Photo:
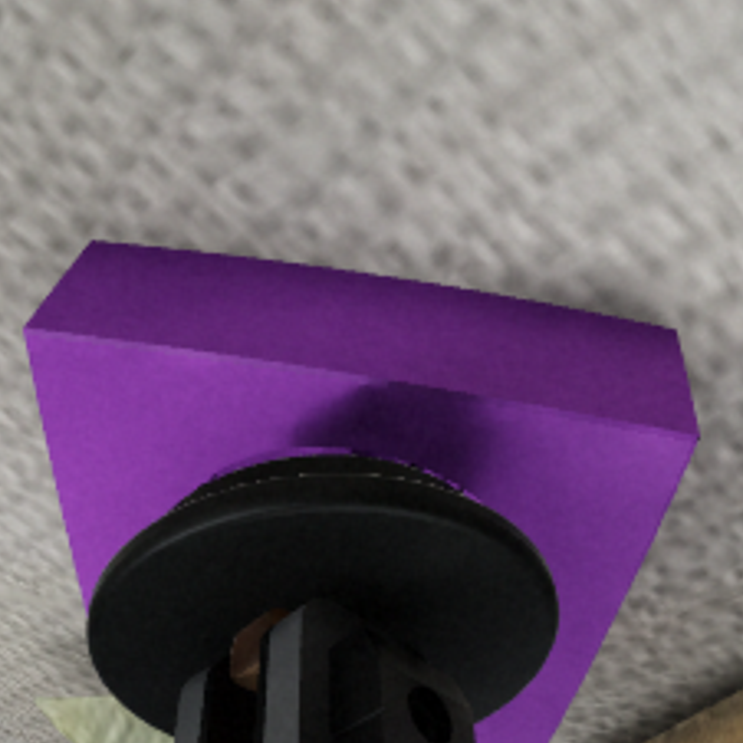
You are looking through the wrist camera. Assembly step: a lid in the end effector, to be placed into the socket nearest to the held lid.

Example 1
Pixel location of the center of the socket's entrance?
[347, 583]
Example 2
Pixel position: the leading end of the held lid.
[320, 582]
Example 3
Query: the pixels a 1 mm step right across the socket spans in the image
5.8
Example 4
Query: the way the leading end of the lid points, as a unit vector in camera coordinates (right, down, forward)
[-0.04, -0.73, 0.68]
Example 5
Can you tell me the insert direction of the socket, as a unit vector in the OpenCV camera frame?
[0.20, -0.70, 0.69]
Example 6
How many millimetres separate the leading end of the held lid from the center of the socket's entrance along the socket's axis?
22.1 mm
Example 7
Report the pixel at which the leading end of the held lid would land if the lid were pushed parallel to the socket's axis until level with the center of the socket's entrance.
[348, 470]
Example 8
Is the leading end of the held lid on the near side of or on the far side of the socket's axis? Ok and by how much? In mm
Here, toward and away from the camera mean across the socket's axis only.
26.4 mm to the near side
